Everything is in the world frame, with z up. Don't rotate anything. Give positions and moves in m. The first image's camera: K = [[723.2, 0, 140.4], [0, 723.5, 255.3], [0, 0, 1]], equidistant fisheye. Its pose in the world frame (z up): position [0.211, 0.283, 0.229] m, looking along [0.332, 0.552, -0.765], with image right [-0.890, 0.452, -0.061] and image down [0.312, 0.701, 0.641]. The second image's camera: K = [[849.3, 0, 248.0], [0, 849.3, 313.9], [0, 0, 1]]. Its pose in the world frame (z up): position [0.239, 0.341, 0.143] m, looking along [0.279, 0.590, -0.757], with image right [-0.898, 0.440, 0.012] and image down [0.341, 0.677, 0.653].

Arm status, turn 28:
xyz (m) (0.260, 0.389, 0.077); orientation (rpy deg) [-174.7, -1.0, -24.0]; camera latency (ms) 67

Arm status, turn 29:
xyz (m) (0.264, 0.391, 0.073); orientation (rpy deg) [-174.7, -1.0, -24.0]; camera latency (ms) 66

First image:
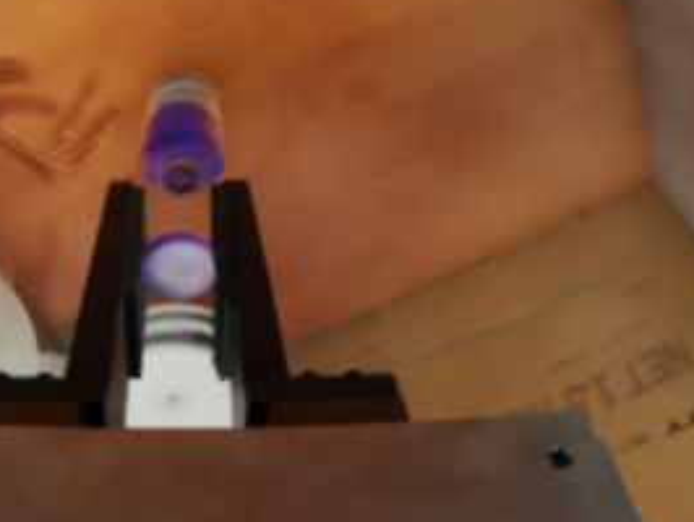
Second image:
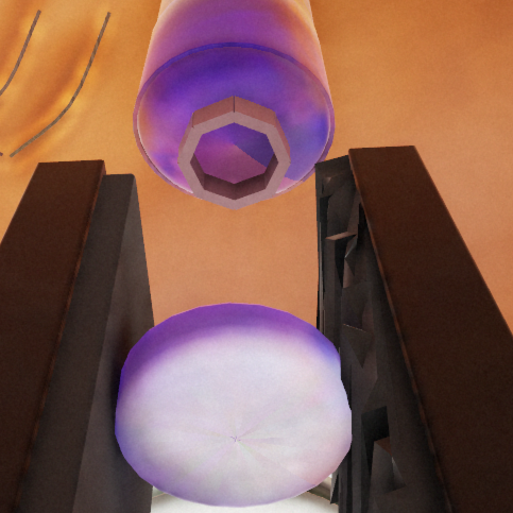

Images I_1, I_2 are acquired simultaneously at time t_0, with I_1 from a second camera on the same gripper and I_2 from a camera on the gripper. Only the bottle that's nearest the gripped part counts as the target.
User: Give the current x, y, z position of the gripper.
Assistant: (0.264, 0.391, 0.073)

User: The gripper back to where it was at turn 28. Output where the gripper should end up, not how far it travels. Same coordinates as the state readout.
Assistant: (0.260, 0.389, 0.077)

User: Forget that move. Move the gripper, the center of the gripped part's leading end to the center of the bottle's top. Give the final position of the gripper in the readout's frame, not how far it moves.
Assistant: (0.266, 0.395, 0.032)

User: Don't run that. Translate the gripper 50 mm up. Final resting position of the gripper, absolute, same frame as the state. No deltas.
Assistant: (0.264, 0.391, 0.123)
